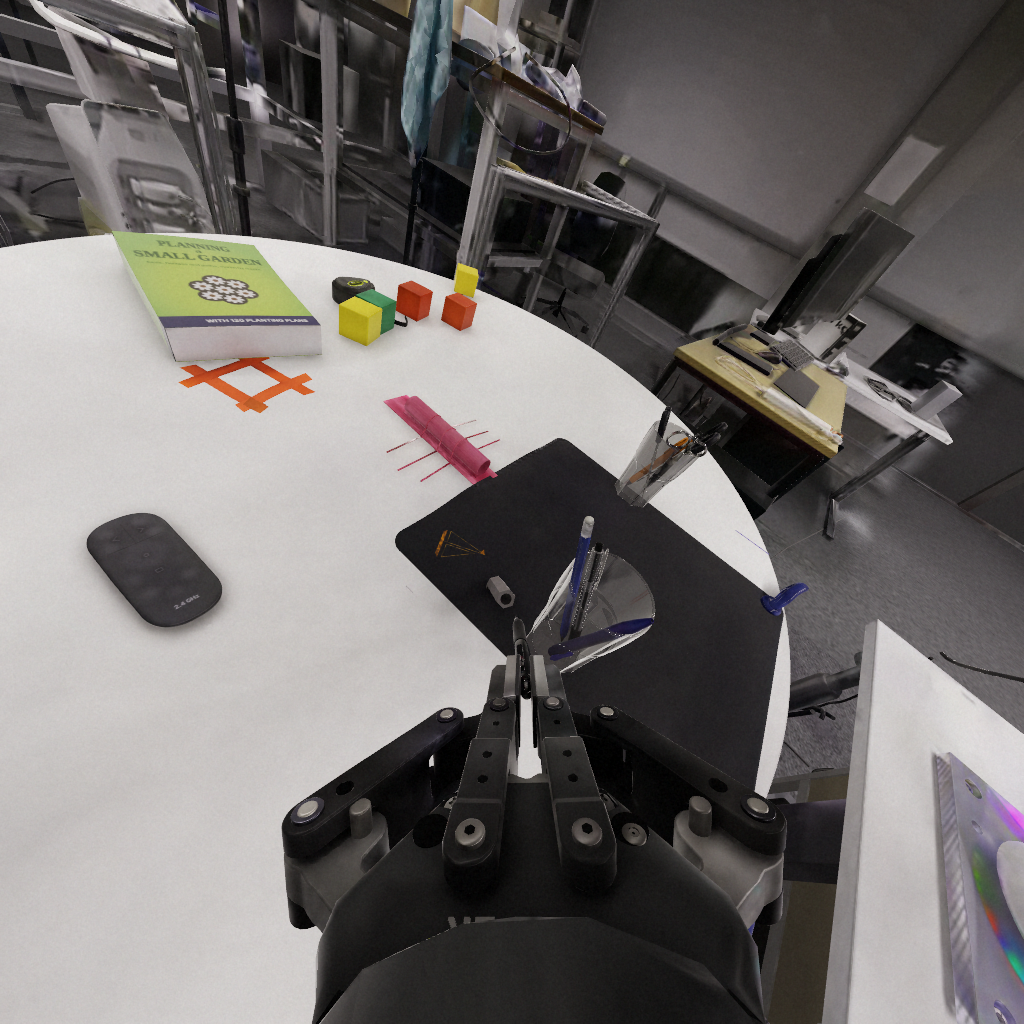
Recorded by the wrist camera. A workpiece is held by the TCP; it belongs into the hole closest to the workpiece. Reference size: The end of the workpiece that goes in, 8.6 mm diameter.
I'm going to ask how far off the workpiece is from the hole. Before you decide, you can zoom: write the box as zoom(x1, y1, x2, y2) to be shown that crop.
zoom(460, 560, 560, 660)
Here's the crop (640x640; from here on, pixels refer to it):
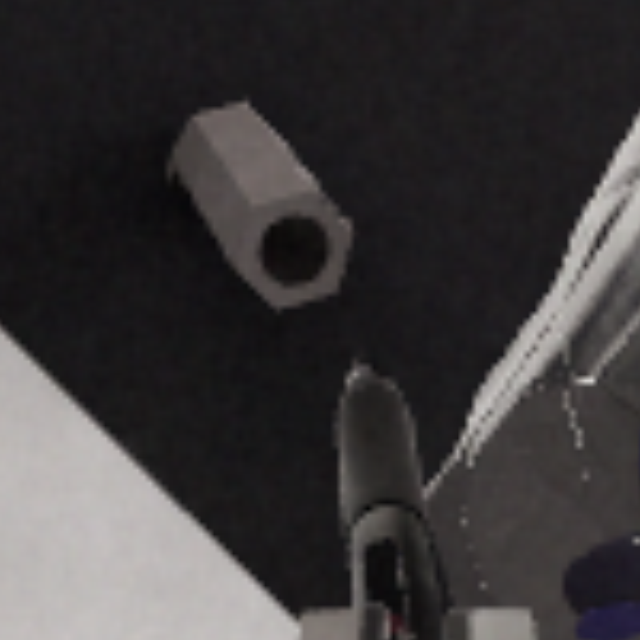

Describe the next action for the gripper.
Tilt the workpiece's rear end 10.7° right and 3.4° down in the image, pivoting on its leading end. Shift the workpiece 1.4 mm left and 2.5 mm up in the image. Then guide it straight in.
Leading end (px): [365, 357]
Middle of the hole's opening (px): [294, 250]
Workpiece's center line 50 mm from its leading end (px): [381, 485]
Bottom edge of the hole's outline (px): [294, 286]
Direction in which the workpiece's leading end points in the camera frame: [-0.02, 0.01, 1.00]
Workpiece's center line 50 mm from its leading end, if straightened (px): [468, 508]
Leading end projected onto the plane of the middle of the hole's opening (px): [304, 266]
